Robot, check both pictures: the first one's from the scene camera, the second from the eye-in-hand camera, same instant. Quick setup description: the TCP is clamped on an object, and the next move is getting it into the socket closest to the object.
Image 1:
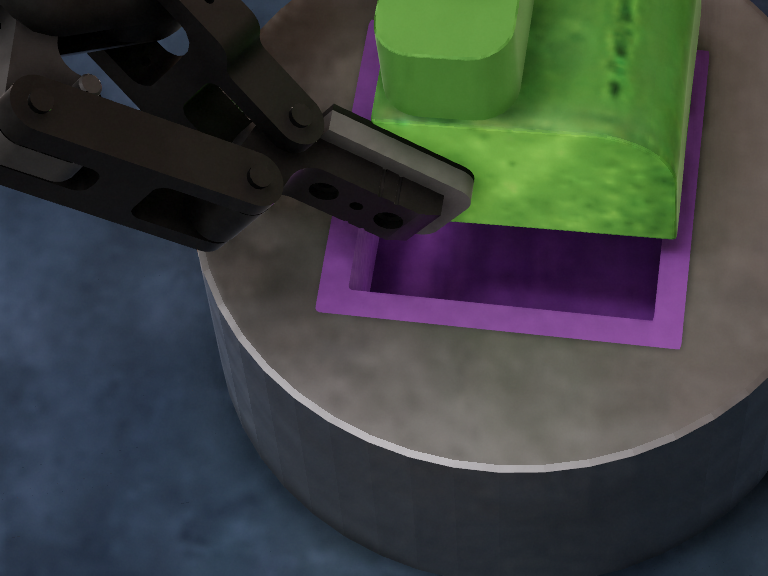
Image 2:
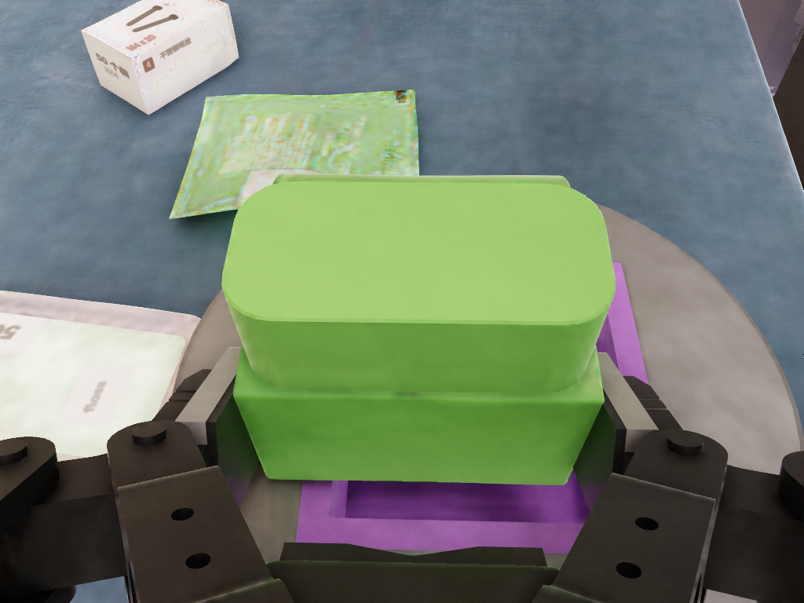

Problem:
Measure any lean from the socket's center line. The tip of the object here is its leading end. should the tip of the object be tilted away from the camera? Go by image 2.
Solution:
no

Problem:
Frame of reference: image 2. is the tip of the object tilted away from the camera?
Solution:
yes

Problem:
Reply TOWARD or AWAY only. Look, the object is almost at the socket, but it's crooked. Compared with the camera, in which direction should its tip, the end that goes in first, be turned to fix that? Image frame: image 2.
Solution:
TOWARD

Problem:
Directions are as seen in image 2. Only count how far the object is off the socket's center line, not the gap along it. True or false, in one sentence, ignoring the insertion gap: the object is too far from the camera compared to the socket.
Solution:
True, it is too far from the camera.

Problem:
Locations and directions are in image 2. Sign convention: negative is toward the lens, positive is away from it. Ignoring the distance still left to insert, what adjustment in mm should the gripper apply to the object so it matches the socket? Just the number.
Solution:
-3.8

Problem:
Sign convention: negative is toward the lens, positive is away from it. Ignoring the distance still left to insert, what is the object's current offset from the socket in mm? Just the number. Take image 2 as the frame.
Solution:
3.8

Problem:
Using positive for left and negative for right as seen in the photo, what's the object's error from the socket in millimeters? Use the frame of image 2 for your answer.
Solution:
+15.5 mm

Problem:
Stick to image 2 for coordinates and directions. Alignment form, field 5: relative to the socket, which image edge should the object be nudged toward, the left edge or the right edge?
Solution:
Right edge

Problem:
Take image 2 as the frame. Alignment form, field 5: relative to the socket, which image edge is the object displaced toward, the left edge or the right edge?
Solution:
Left edge
